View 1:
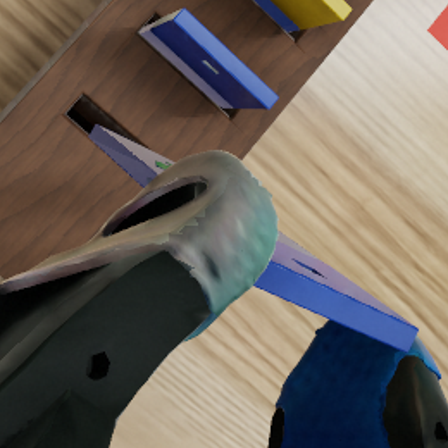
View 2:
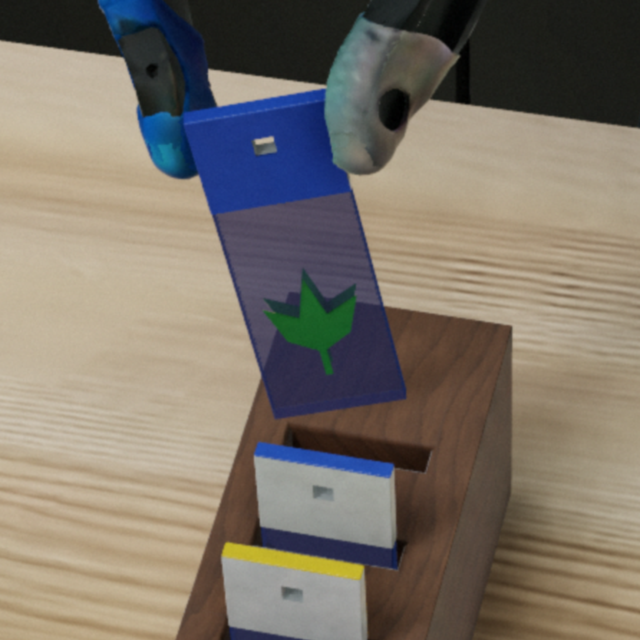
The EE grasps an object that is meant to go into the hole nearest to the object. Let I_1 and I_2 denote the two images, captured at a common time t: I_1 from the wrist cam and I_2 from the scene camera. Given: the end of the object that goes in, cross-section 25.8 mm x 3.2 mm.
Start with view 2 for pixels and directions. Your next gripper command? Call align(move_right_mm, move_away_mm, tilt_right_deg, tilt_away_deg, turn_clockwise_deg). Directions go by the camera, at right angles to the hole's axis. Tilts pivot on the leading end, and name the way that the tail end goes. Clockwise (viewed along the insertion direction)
align(2.9, -0.1, 9, -6, 15)
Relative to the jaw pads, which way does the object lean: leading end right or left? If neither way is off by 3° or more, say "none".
none
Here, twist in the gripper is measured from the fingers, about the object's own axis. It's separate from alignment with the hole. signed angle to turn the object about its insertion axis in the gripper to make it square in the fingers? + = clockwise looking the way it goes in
+14.9°
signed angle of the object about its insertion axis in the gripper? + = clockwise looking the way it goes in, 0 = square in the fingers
-14.9°
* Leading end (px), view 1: (146, 156)
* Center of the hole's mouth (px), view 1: (122, 146)
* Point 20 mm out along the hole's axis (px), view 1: (140, 152)
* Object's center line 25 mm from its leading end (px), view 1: (188, 189)
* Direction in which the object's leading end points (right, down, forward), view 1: [-0.37, -0.15, 0.92]
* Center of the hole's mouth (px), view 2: (357, 447)
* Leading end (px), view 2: (340, 404)
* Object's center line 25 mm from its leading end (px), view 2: (313, 311)
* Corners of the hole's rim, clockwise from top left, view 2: (289, 423), (433, 446), (426, 472), (281, 448)
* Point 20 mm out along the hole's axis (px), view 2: (354, 382)
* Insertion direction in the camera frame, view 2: [0.08, 0.62, 0.78]
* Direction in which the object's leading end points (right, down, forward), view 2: [0.24, 0.68, 0.69]
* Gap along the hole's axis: 13 mm
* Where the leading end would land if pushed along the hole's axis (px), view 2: (342, 447)
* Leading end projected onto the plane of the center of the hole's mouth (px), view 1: (134, 153)
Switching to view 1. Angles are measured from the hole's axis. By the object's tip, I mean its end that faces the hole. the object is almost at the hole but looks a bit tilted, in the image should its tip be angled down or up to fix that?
its tip should be angled down.
